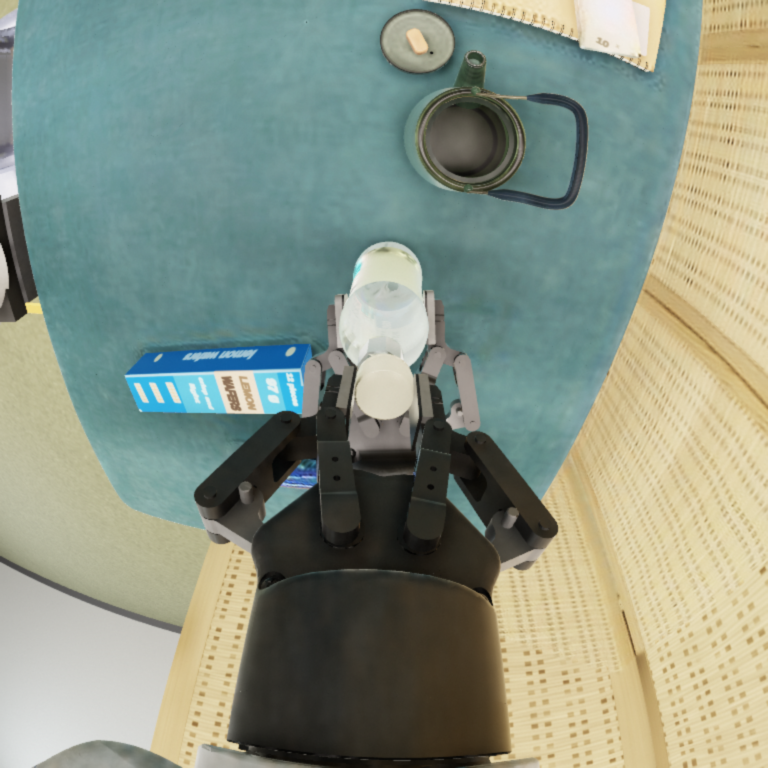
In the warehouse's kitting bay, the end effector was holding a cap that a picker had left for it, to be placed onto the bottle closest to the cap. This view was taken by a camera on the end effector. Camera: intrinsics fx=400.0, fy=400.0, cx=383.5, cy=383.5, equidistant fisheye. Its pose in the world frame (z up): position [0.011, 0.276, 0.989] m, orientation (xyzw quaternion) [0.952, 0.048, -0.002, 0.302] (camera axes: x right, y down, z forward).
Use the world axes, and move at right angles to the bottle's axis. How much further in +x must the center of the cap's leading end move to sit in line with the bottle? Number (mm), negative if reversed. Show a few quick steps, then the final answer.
Move right ≈ -2.5 mm, along [1.00, 0.03, 0.00]
Move away from the camera ≈ -3.5 mm, along [0.03, -1.00, 0.00]
x: -2.5 × 1.0 + -3.5 × 0.03 = -2.6 mm
Answer: -2.6
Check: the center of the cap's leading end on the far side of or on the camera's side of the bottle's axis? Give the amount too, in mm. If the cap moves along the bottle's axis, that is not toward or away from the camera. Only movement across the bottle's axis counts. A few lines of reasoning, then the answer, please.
Leading end at (384,378), bottle at (380,369)
Gap along the axis ≈ 2.6 mm
Pushed straight on, it lands at (384,375)
Its miss has a component of 5.3 px away from the camera
Scale that way ≈ 1.53 px/mm
Offset = 5.3 / 1.53 = 3.5 mm
Answer: 3.5 mm to the far side
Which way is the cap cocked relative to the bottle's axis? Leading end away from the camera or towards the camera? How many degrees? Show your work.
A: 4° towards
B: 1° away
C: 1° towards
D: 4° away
If it were straight, the cap would be seen about 34° from end-on
It's seen about 30° from end-on
Its tail end leans 34 - 30 = 4° towards the camera, so its leading end points away from the camera
Answer: D
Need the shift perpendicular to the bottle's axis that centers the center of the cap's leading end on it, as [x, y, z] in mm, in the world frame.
[-2.6, 3.4, 0.0]
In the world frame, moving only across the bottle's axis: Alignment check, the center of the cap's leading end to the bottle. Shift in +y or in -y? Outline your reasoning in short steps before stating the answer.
Move right ≈ -2.5 mm, along [1.00, 0.03, 0.00]
Move away from the camera ≈ -3.5 mm, along [0.03, -1.00, 0.00]
y: -2.5 × 0.03 + -3.5 × -1.0 = 3.4 mm
Answer: +y
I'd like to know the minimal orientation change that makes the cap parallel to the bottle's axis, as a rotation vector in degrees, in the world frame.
[4, 0, 0]
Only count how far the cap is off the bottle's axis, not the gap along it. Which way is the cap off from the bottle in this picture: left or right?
right
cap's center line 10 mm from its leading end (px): (384,387)
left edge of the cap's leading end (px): (357,376)
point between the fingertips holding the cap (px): (383,391)
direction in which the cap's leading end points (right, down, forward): [0.02, -0.51, 0.86]
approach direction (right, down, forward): [0.03, -0.57, 0.82]
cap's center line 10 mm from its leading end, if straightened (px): (383,388)
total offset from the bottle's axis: 4.3 mm
